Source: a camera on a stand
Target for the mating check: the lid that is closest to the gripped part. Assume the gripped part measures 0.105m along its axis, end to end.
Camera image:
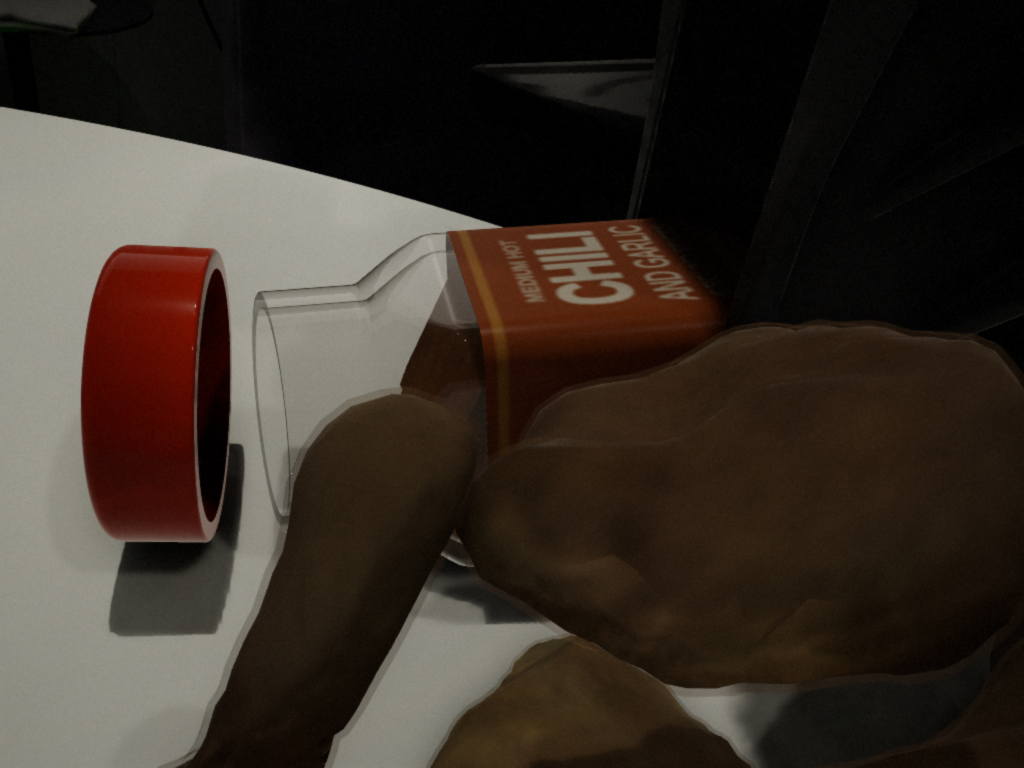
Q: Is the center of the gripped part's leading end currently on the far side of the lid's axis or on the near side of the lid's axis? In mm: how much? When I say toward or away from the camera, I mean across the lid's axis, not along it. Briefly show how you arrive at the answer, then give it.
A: Leading end at [271, 411], lid at [214, 394]
Gap along the axis ≈ 8.3 mm
Pushed straight in, it lands at [216, 410]
Its miss has a component of 2.6 px to the far side
Scale that way ≈ 0.8 px/mm
Offset = 2.6 / 0.8 = 3.2 mm
So: Far side, 3.2 mm

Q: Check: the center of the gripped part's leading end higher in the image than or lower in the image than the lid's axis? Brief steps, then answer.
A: Leading end at [271, 411], lid at [214, 394]
Gap along the axis ≈ 8.3 mm
Pushed straight in, it lands at [216, 410]
Its miss has a component of 15.9 px toward the bottom of the picture
Scale that way ≈ 6.47 px/mm
Offset = 15.9 / 6.47 = 2.5 mm
So: Lower

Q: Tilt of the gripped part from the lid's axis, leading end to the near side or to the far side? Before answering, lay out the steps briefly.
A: If it were straight, the gripped part would be seen about 87° from end-on
It's seen about 84° from end-on
Its rear end leans 87 - 84 = 3° to the near side, so its leading end points to the far side
So: Far side

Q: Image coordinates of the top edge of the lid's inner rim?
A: [218, 268]

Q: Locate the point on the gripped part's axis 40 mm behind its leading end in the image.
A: [519, 387]

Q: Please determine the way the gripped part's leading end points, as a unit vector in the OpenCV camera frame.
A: [-0.98, 0.10, -0.16]

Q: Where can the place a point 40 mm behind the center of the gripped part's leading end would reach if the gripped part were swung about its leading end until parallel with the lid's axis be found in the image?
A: [517, 417]
